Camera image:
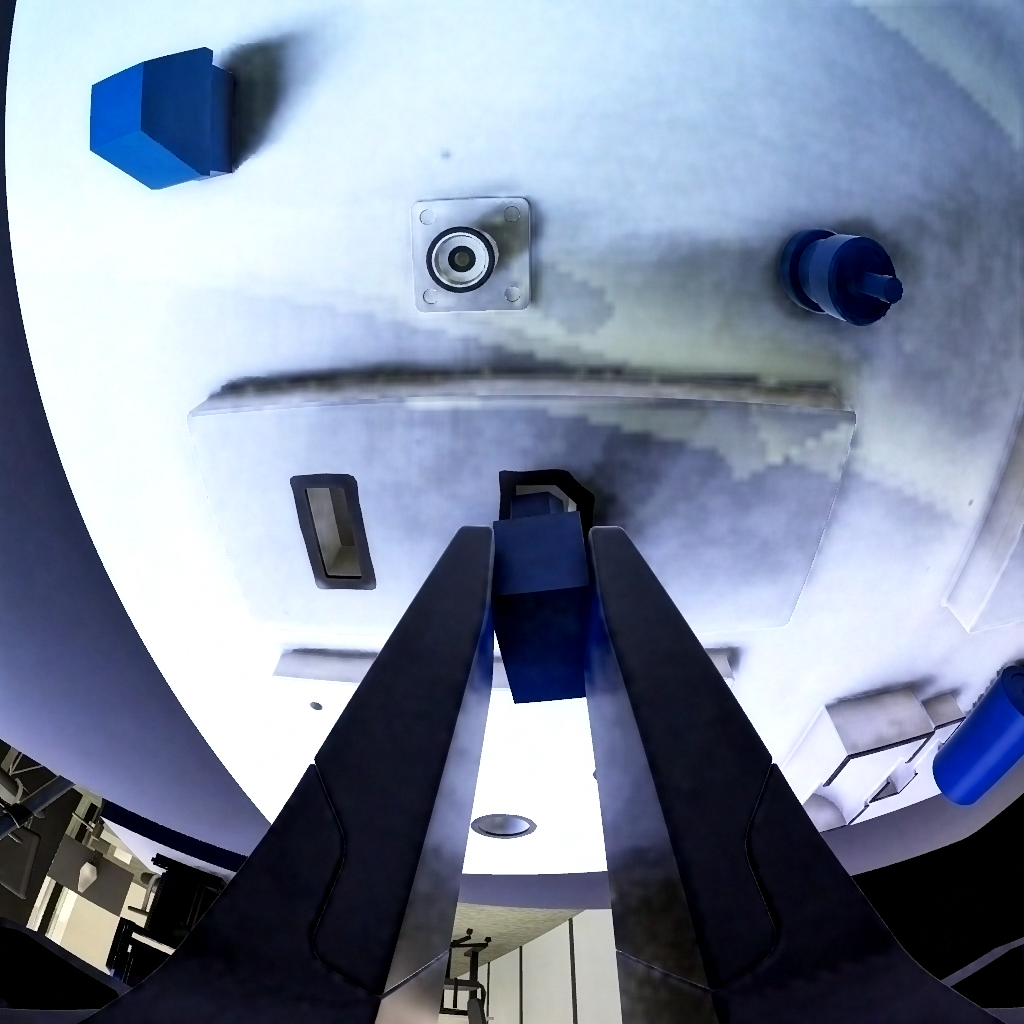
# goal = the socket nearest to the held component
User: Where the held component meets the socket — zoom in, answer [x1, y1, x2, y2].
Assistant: [410, 420, 680, 690]
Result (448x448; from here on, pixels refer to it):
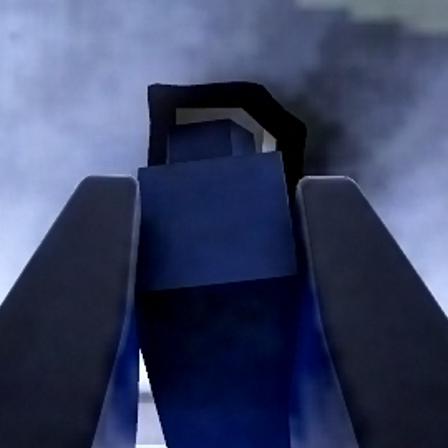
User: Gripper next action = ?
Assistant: It's lined up and straight, so push it straight in.
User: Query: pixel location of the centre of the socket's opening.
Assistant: (225, 188)
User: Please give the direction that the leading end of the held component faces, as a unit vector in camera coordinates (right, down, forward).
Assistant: [0.02, -0.54, 0.84]
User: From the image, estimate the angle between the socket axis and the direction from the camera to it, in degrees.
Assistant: 34
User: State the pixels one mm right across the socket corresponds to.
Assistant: 9.8
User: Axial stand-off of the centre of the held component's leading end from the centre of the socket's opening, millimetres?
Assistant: 0.7 mm
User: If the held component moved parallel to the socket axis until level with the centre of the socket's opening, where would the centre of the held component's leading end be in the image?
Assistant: (220, 187)
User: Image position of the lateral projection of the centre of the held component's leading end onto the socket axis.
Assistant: (225, 192)
